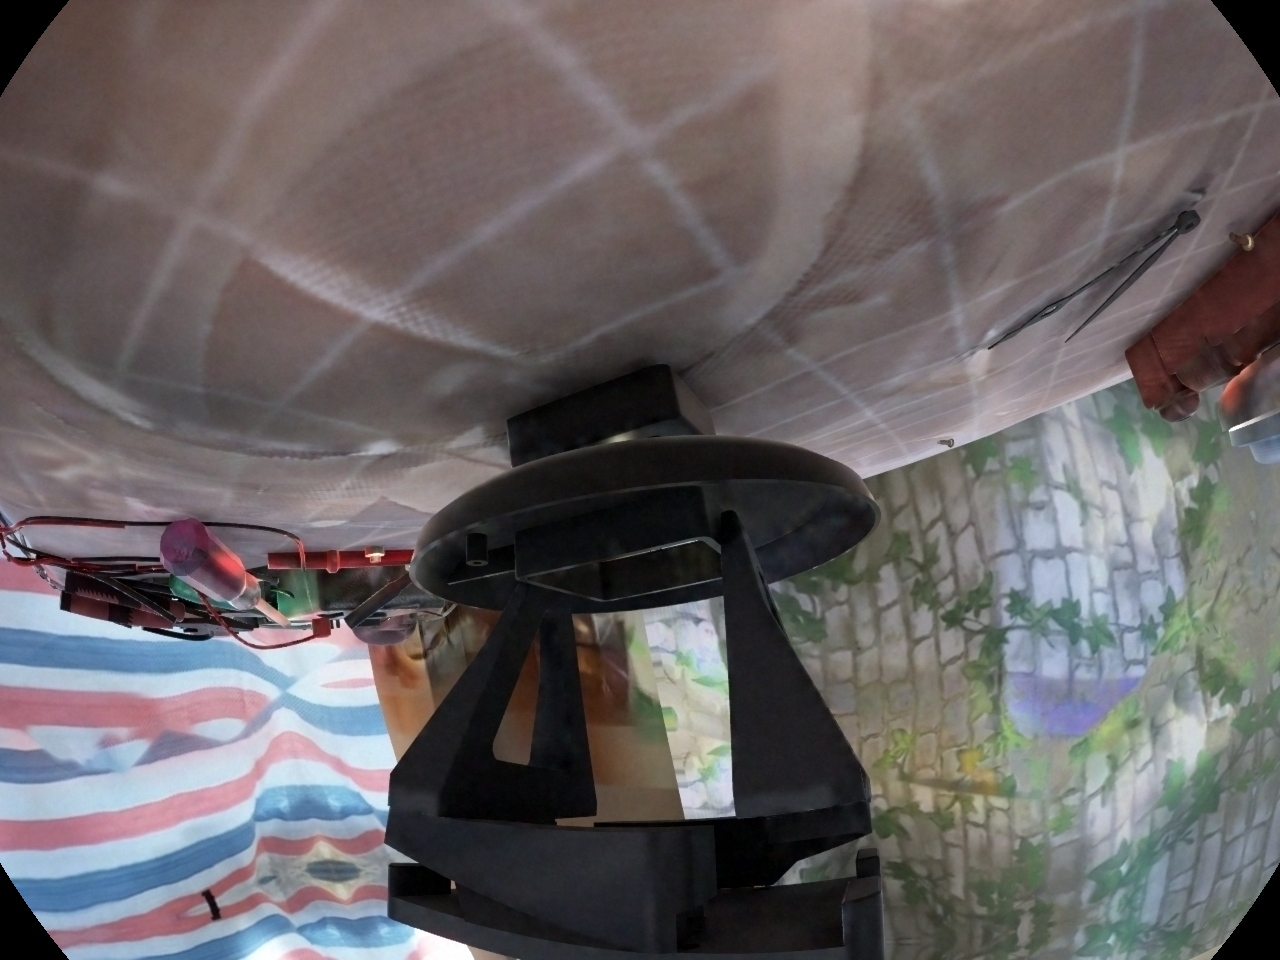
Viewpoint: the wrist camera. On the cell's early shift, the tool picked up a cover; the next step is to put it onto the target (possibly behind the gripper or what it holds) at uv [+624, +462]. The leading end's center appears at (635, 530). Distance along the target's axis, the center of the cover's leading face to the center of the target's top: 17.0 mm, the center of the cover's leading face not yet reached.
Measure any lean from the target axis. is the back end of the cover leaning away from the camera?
no
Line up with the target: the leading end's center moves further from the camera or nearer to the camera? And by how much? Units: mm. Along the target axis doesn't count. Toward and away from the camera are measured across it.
nearer, 13.2 mm
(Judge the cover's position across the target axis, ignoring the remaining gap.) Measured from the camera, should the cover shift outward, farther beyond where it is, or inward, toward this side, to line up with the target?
Inward
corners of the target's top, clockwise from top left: (504, 470), (678, 413), (724, 455), (588, 494)
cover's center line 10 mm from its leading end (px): (639, 563)
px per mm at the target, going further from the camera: 1.0
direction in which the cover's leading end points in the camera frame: [-0.12, -0.91, 0.39]
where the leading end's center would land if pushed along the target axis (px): (624, 474)
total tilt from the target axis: 10.1°
